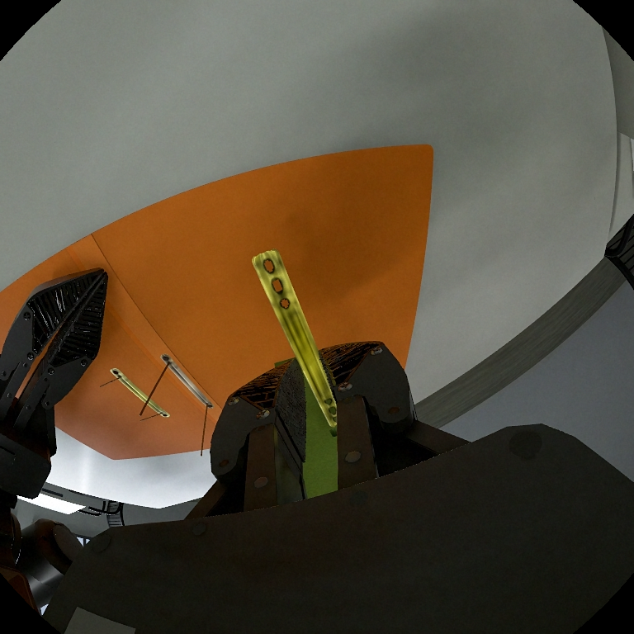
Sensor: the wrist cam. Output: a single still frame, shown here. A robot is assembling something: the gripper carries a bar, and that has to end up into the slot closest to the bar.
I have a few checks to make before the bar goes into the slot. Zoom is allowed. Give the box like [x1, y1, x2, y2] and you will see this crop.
[300, 370, 400, 470]
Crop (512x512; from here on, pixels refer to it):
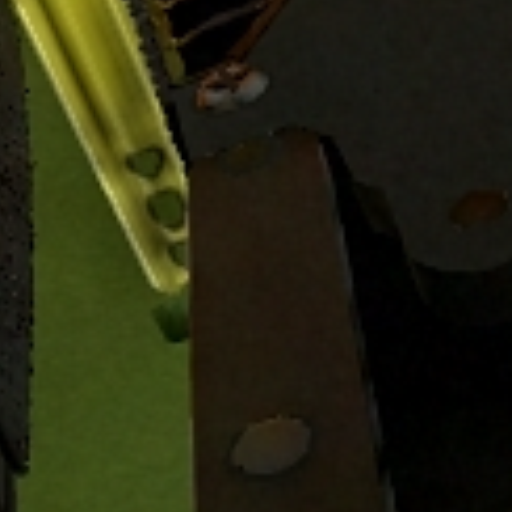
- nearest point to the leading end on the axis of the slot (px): (210, 293)
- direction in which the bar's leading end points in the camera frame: [0.30, 0.80, 0.52]
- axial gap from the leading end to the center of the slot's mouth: 7.4 mm

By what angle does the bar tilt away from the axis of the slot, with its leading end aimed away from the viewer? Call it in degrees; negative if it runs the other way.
-15

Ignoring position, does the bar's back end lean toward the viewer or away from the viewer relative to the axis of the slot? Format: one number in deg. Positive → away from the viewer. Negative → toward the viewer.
15

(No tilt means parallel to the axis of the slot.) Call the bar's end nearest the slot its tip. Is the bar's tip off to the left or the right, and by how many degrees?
The right, 6°
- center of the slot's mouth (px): (214, 309)
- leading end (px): (200, 280)
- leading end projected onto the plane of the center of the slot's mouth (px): (204, 297)

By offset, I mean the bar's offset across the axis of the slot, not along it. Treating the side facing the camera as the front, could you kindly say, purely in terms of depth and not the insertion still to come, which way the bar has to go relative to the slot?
Toward the front

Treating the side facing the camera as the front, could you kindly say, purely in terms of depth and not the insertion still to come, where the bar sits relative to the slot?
Behind it
